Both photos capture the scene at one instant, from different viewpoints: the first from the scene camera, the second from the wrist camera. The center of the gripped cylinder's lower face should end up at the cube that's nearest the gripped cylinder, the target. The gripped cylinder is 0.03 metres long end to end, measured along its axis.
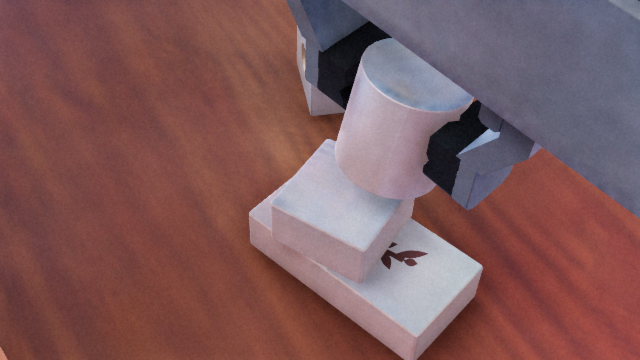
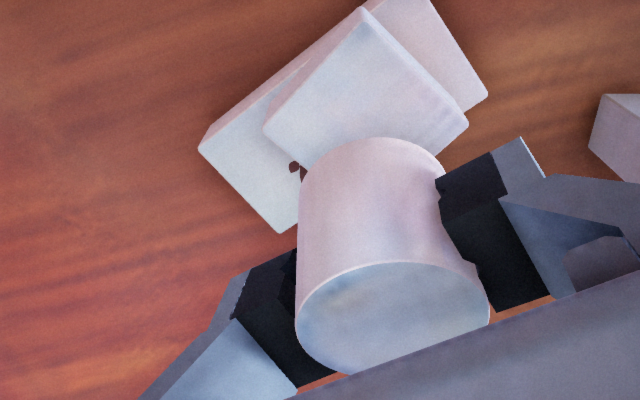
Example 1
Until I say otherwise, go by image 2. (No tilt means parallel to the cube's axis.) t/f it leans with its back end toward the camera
false
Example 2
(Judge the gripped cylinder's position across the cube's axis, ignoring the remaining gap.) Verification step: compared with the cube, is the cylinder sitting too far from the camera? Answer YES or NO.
YES
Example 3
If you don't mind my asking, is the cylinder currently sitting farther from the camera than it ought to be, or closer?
farther
